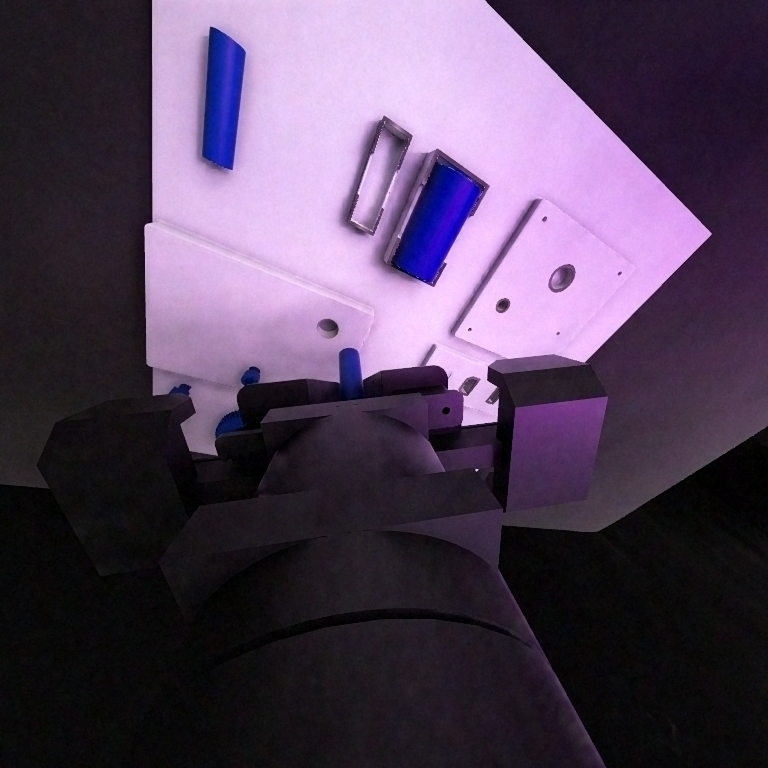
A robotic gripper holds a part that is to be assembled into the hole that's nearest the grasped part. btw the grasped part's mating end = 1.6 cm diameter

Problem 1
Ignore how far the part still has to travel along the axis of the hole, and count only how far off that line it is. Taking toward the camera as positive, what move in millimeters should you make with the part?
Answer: 12.2 mm

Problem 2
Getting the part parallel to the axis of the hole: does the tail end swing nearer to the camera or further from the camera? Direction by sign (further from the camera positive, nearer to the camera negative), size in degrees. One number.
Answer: -12

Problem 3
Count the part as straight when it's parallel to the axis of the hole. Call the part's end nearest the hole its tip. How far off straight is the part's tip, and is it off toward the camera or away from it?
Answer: 12°, toward the camera

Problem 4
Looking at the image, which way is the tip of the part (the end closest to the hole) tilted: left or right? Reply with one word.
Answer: left

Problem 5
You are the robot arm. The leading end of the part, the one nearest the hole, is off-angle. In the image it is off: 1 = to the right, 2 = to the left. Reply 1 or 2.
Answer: 2

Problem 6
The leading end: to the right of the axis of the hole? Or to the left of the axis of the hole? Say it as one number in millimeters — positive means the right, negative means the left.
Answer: 16.8

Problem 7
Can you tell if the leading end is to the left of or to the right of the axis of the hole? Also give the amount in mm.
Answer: Right, 16.8 mm

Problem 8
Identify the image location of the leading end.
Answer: [349, 355]

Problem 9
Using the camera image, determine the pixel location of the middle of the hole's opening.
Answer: [327, 329]

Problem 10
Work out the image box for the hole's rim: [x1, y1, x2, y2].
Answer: [316, 318, 338, 338]

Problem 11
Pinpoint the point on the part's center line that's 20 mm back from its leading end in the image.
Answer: [350, 374]

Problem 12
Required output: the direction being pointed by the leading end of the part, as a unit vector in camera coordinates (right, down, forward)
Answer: [-0.14, -0.74, 0.66]

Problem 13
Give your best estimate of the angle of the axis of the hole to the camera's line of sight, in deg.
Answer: 24°

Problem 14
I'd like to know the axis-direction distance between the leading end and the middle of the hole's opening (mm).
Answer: 18.8 mm

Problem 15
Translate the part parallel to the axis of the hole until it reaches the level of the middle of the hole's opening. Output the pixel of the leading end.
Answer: [348, 344]

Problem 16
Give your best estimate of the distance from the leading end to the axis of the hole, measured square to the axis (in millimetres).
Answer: 20.8 mm
